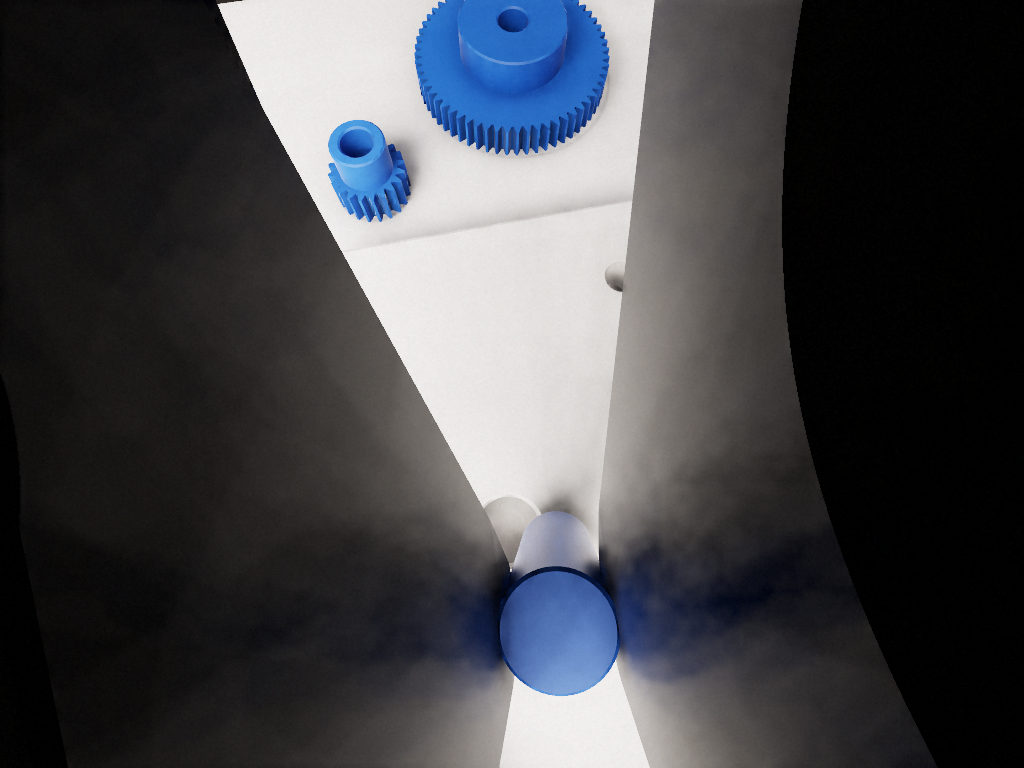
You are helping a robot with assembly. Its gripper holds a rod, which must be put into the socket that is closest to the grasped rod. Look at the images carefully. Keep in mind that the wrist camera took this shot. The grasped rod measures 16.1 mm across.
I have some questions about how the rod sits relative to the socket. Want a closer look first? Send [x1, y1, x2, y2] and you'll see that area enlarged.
[370, 400, 680, 710]
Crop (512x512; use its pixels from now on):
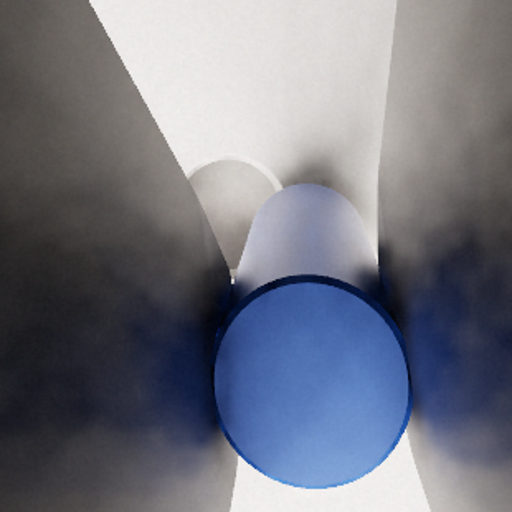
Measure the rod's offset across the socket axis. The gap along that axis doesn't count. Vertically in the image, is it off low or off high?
Low
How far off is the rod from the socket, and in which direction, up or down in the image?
3 mm down
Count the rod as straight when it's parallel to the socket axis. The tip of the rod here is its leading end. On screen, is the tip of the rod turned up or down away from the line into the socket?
up
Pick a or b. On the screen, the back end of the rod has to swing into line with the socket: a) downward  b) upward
b
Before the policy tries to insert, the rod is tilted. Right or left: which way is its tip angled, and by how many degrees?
Right, 6 degrees
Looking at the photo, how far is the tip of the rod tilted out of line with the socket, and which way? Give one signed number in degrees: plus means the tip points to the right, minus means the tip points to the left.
6°
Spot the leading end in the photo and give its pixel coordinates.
(307, 242)
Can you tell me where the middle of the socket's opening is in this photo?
(229, 216)
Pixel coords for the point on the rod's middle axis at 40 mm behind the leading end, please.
(309, 341)
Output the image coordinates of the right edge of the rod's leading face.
(367, 244)
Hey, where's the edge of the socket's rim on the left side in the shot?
(170, 216)
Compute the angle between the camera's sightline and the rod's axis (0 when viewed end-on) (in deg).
12 degrees
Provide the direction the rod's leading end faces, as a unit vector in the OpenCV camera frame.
[0.08, 0.10, 0.99]
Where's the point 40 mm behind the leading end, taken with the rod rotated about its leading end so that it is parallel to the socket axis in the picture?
(355, 270)
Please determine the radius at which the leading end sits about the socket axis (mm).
11 mm
